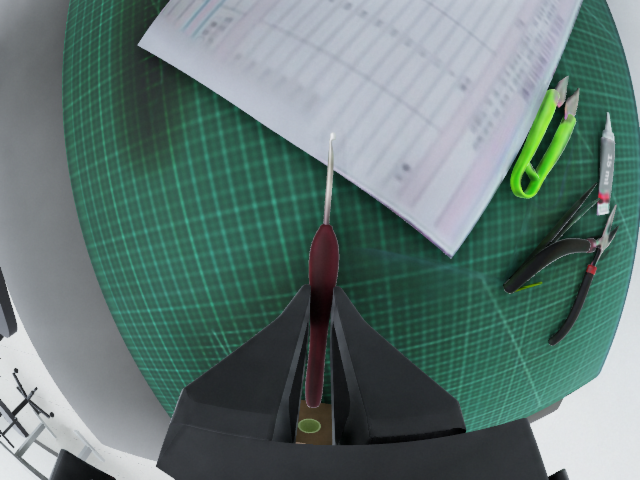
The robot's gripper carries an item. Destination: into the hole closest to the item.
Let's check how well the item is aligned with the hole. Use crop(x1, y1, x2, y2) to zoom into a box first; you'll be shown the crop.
crop(260, 340, 380, 460)
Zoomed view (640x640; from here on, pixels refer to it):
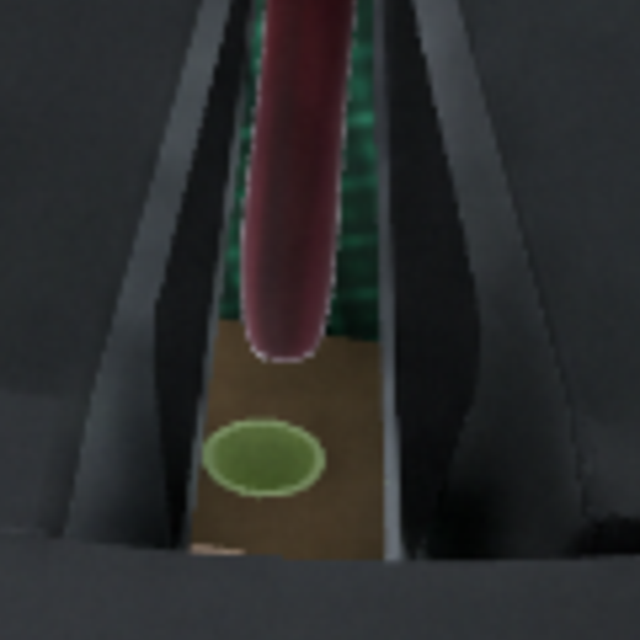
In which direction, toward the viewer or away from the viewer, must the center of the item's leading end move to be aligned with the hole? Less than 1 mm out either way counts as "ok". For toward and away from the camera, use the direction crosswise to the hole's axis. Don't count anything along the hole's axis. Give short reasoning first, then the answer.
Leading end at [282, 350], hole at [263, 457]
Gap along the axis ≈ 29.3 mm
Pushed straight in, it lands at [274, 503]
Its miss has a component of 45.1 px toward the viewer
Scale that way ≈ 6.52 px/mm
Offset = 45.1 / 6.52 = 6.9 mm
Answer: Away
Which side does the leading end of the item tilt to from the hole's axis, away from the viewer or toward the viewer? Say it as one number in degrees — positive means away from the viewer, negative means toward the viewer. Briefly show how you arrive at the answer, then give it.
Leading end at [282, 350]
30 mm back along its center line: [298, 143]
If it were straight, that would be at [293, 144]
The difference has a component of 0.9 px away from the viewer
At about 7.12 px/mm, that's 0.9 / 7.12 = 0.1 mm
Its tail end leans asin(0.1 / 30) = 0° that way
Answer: 0
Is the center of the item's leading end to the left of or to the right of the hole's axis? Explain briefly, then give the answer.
Leading end at [282, 350], hole at [263, 457]
Gap along the axis ≈ 29.3 mm
Pushed straight in, it lands at [274, 503]
Its miss has a component of 13.0 px to the right
Scale that way ≈ 8.63 px/mm
Offset = 13.0 / 8.63 = 1.5 mm
Answer: Right
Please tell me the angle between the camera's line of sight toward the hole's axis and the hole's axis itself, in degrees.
36
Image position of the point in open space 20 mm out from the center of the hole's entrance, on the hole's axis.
[267, 356]
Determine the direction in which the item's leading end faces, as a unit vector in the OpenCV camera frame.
[-0.06, 0.96, 0.26]
